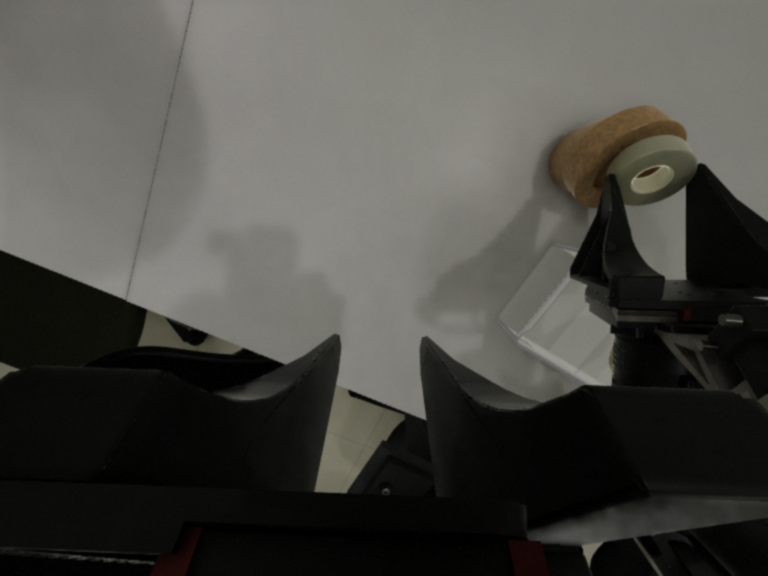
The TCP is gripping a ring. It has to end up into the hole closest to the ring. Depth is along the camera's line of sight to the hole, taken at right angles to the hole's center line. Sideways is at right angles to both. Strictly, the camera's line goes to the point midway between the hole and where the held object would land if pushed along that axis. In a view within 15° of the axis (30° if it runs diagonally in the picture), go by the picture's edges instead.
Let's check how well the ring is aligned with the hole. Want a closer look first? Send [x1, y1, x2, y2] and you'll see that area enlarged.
[560, 60, 740, 240]
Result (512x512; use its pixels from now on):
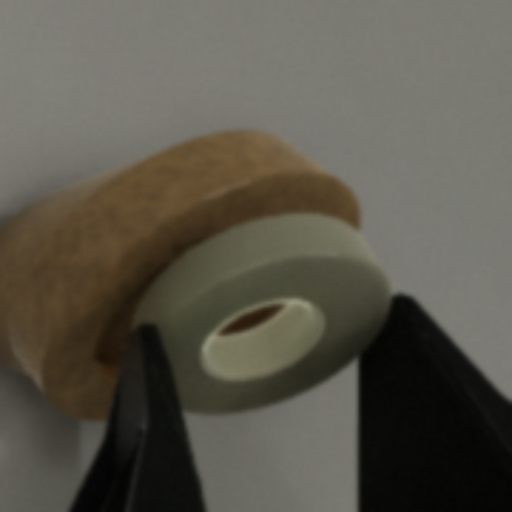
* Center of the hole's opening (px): (191, 314)
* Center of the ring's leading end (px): (241, 299)
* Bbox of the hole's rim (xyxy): [94, 228, 297, 386]
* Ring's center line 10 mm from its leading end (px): (252, 322)
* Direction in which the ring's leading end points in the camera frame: [0.21, -0.82, 0.54]
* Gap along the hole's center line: 12 mm
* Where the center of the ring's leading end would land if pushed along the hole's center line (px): (215, 274)
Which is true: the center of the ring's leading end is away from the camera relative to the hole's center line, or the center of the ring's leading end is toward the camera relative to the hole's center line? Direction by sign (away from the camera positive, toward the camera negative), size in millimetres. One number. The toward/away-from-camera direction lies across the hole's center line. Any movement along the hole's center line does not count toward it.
-8
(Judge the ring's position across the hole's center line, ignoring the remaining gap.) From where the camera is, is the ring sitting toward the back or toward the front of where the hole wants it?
front
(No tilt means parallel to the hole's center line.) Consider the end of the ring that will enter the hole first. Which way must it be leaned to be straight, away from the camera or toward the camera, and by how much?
Toward the camera, 14°
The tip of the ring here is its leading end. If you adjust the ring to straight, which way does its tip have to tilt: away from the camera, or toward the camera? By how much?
Toward the camera, 14 degrees
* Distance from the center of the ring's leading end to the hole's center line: 12 mm
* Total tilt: 18°
